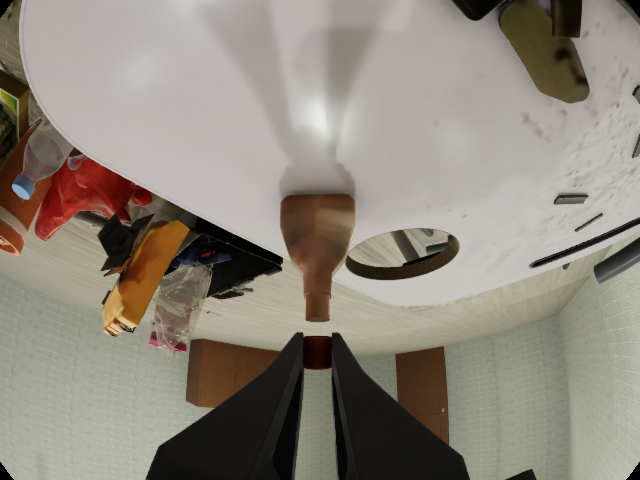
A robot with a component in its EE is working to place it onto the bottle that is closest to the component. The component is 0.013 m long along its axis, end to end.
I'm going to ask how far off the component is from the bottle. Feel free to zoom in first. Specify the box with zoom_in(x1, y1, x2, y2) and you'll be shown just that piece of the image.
zoom_in(260, 280, 360, 380)
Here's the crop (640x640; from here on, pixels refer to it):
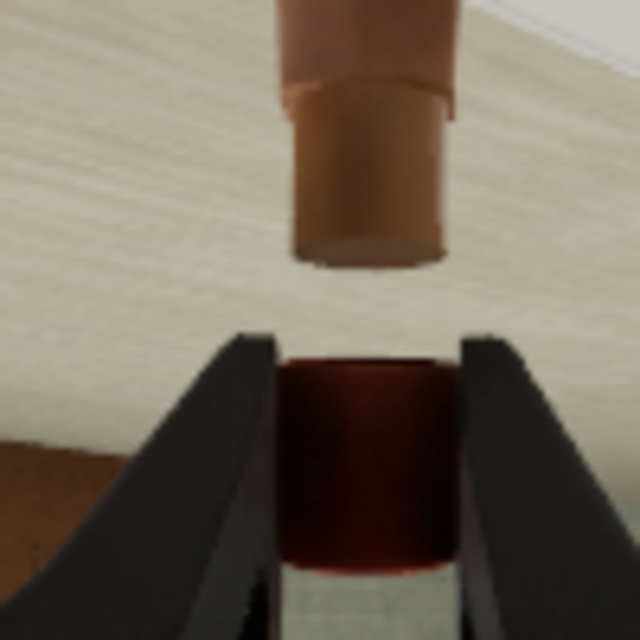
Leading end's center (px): (368, 360)
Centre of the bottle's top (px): (369, 255)
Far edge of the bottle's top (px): (369, 271)
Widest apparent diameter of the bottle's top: 157 px
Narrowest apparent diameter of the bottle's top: 33 px
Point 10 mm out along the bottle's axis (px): (368, 421)
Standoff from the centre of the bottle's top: 4.9 mm
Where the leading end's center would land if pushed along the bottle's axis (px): (369, 287)

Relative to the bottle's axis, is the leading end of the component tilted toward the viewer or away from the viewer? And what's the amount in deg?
Toward, 12°

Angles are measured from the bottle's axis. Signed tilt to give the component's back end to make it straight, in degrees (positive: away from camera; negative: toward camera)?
-12°

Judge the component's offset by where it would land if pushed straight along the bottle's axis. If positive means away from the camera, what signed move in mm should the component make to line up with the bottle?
-9.8 mm
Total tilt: 12°
